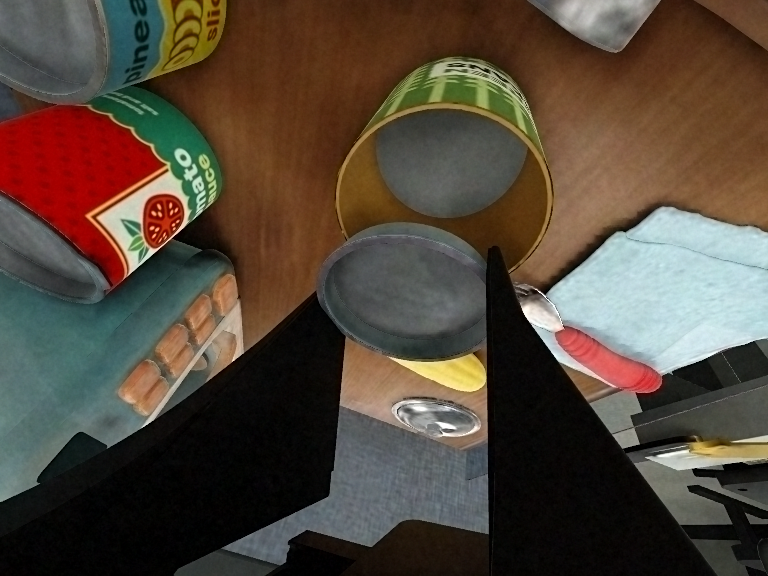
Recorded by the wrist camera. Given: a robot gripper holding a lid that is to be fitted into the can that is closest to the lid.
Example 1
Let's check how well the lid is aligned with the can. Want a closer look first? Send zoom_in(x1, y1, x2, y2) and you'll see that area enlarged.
zoom_in(170, 40, 590, 460)
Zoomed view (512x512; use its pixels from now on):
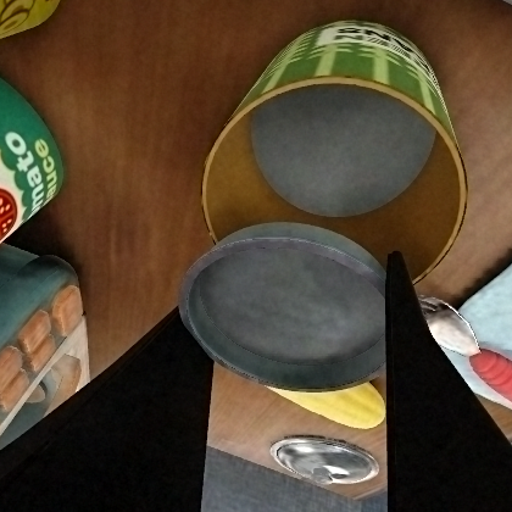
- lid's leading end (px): (292, 304)
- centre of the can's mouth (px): (322, 220)
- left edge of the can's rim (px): (205, 200)
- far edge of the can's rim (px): (304, 302)
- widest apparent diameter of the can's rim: 255 px
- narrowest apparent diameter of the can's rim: 220 px
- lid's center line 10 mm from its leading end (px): (286, 329)
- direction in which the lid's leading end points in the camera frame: [0.21, -0.71, 0.67]
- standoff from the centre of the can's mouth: 0.0028 m
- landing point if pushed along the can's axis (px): (293, 297)

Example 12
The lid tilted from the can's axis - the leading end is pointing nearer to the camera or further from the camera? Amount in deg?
0 deg

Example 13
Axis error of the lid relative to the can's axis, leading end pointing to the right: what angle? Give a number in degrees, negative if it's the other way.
0

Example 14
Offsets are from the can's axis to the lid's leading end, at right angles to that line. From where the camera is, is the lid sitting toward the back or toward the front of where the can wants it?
back

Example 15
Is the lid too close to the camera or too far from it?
Too far

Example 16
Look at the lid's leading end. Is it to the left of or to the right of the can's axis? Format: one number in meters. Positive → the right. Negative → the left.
-0.0037

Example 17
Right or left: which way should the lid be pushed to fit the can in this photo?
It should be pushed to the right.
